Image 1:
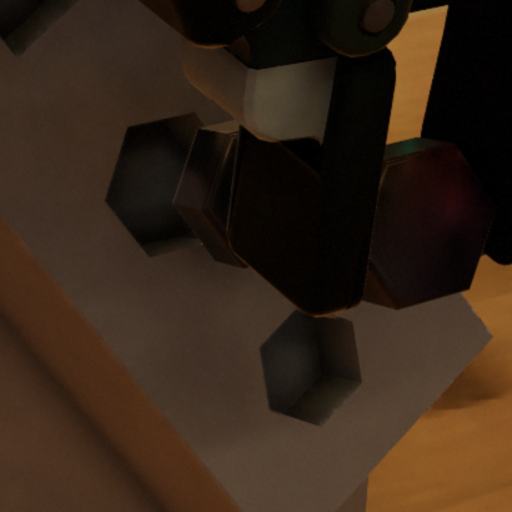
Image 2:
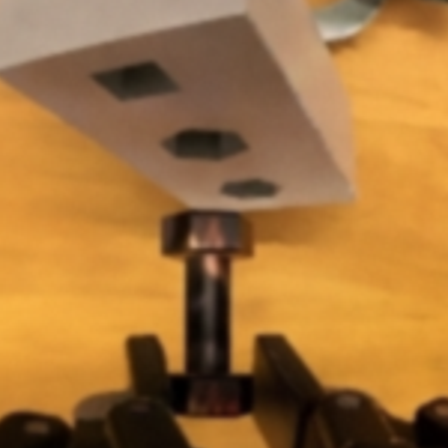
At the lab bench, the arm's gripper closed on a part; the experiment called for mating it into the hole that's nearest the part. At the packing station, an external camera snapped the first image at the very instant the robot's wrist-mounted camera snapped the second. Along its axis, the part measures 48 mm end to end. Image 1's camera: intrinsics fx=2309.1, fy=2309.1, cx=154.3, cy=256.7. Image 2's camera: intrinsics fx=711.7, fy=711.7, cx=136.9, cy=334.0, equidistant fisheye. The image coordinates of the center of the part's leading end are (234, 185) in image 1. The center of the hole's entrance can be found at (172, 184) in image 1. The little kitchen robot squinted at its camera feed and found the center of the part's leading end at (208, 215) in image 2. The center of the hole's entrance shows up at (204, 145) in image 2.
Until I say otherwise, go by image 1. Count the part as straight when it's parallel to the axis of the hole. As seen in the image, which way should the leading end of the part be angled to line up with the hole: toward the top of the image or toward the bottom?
bottom

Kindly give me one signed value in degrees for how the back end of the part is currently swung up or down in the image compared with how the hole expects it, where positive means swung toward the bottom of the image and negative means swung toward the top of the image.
+4°

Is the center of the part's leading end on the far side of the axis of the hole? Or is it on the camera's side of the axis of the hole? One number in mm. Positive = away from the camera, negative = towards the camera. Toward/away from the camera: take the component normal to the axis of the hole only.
+1

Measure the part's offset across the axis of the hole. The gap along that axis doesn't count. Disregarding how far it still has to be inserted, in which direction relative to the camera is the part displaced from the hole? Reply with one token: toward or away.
away

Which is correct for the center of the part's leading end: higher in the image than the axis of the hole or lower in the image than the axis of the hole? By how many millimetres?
0 mm

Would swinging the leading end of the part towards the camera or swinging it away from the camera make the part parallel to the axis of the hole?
Away

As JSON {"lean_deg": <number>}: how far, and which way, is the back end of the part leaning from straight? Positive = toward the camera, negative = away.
{"lean_deg": -2}

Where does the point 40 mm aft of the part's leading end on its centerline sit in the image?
(392, 219)

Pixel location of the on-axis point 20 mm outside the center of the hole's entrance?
(236, 189)

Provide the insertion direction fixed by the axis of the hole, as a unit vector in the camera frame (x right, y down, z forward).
[-0.47, -0.06, 0.88]

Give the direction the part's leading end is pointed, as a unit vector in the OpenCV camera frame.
[-0.49, -0.14, 0.86]

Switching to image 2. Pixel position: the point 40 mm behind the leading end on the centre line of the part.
(207, 380)

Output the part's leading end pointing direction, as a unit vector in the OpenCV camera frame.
[0.01, -1.00, 0.02]

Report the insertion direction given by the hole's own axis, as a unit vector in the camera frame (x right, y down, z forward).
[0.02, -0.99, 0.10]

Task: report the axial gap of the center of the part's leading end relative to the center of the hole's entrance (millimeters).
18 mm

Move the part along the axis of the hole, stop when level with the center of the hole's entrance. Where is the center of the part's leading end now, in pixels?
(207, 145)

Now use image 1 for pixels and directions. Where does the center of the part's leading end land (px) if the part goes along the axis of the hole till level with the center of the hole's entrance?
(175, 181)

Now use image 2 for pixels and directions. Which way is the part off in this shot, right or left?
It's off to the right.

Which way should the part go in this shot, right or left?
It should go left.
